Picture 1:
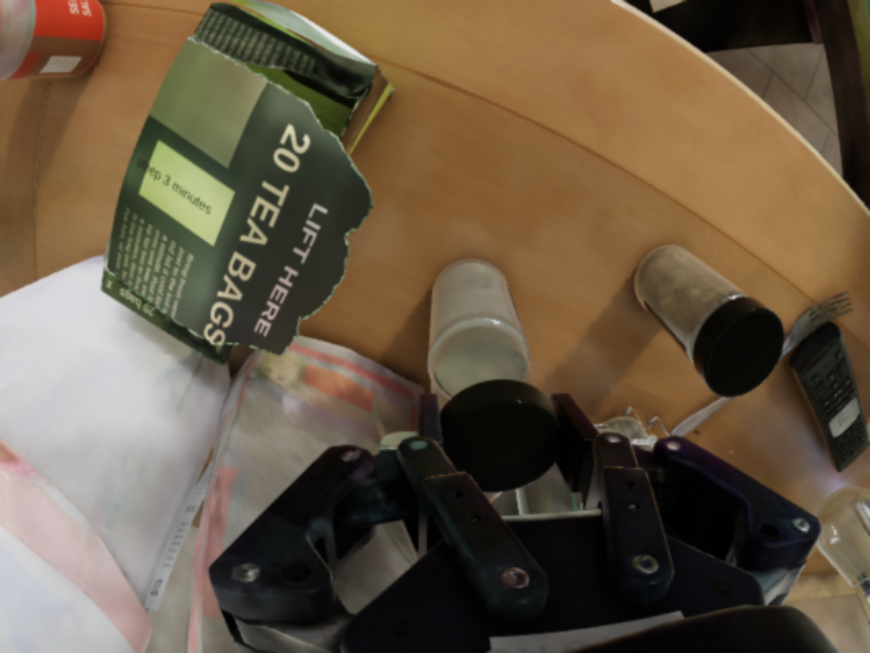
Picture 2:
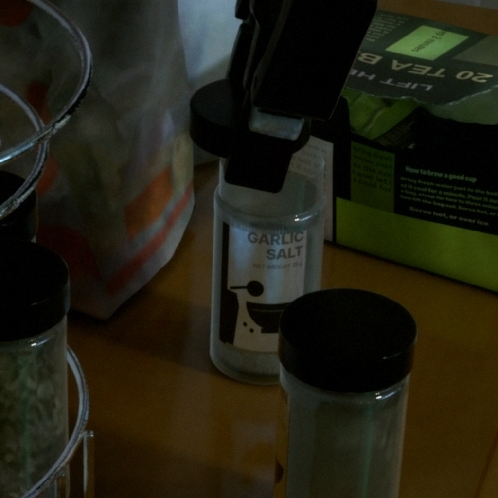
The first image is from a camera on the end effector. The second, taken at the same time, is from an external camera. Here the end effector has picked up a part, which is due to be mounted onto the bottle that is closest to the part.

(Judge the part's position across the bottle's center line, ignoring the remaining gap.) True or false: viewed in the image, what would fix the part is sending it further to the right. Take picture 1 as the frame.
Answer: False

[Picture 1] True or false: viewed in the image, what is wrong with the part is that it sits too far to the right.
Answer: True

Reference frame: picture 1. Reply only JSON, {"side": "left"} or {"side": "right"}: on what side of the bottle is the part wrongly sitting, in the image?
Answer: {"side": "right"}

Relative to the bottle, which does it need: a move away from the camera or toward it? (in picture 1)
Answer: toward

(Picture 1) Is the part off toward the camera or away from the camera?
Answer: away from the camera

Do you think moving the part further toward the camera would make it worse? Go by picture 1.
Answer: No
